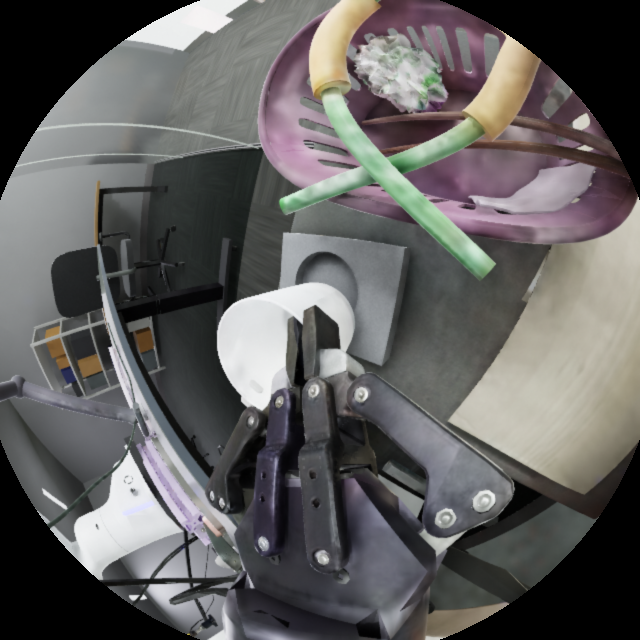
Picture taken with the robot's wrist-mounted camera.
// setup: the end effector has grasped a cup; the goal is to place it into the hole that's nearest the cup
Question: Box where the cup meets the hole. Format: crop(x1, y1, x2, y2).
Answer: crop(130, 160, 370, 400)
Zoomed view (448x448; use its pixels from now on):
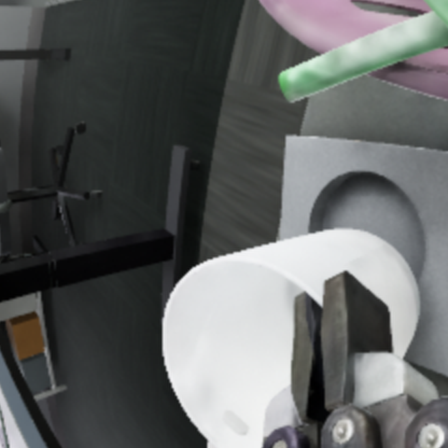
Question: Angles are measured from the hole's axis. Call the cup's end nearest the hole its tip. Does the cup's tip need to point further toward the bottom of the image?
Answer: Yes
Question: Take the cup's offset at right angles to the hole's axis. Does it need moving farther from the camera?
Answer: No.
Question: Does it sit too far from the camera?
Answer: Yes.
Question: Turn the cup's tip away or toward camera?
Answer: toward
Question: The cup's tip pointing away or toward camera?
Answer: away
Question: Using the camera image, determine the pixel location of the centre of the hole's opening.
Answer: (362, 241)
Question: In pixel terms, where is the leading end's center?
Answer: (351, 298)
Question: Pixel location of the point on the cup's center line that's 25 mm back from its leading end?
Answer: (329, 315)
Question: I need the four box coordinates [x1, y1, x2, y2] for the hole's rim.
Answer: [308, 170, 425, 309]
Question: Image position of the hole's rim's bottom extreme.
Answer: (384, 309)
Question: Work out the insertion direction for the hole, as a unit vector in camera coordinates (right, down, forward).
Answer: [0.58, -0.25, 0.78]
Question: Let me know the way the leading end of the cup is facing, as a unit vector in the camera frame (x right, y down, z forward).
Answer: [0.34, -0.28, 0.90]
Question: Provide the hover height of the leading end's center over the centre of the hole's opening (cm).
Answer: 1.33
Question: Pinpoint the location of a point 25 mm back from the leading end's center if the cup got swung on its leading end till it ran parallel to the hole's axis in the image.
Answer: (316, 313)
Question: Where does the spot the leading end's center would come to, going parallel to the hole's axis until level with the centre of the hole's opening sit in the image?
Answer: (367, 291)
